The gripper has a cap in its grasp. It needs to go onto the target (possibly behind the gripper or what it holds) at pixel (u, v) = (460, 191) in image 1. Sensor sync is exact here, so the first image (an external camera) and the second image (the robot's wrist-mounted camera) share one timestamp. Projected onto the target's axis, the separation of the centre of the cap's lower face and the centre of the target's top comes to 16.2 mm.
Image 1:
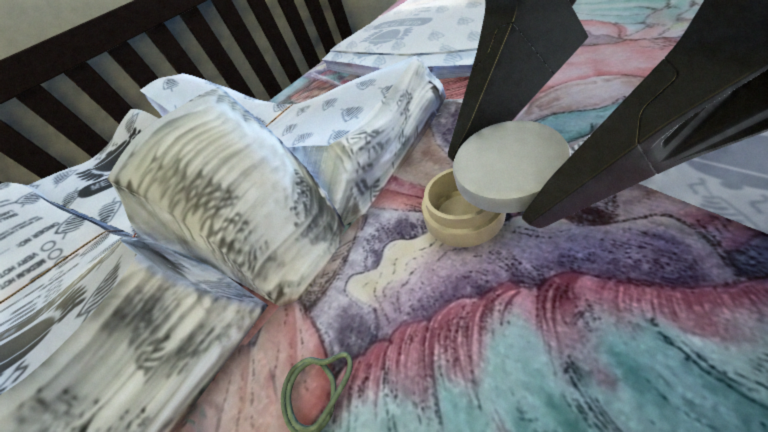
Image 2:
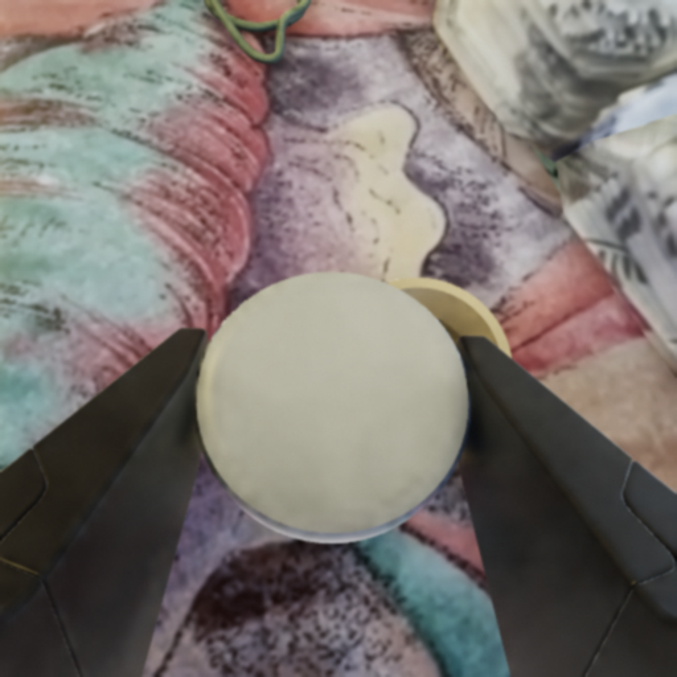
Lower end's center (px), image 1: (508, 171)
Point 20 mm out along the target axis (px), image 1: (455, 156)
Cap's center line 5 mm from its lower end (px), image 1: (507, 162)
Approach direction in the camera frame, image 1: [0.29, 0.64, 0.72]
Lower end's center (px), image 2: (331, 407)
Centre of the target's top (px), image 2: (422, 363)
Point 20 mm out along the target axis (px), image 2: (449, 333)
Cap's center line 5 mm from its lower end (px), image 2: (332, 398)
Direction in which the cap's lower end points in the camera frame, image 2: [-0.04, 0.38, 0.92]
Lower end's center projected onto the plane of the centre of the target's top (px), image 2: (325, 422)
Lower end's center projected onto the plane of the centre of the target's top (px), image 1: (507, 200)

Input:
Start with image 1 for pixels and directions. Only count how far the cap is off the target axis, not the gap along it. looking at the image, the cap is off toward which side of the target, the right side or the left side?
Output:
the right side

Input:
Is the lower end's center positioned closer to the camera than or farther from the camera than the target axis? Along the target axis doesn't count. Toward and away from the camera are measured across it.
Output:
Closer

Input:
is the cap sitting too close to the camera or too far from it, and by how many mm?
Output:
too close to the camera, 8 mm

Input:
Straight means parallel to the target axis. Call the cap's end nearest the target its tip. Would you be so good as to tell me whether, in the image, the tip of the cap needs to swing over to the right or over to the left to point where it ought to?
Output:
It needs to swing 4° over to the left.

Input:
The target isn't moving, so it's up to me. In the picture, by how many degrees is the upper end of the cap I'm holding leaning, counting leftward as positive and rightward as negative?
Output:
4°

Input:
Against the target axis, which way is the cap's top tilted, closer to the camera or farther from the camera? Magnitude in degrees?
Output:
Closer, 6 degrees
